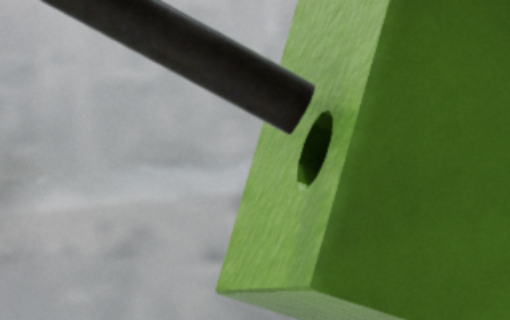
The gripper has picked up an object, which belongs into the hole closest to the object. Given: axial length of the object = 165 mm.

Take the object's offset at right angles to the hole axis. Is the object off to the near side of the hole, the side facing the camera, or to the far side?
near

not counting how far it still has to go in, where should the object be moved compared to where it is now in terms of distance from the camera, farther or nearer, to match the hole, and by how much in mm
farther, 1.3 mm

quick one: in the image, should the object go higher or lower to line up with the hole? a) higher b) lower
b

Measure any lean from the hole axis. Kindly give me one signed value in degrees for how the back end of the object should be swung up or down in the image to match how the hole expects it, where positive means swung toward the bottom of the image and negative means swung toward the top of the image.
+9°

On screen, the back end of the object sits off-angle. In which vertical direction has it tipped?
Up

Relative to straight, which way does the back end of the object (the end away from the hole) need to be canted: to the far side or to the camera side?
Camera side

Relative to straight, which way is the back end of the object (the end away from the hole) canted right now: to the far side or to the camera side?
Far side
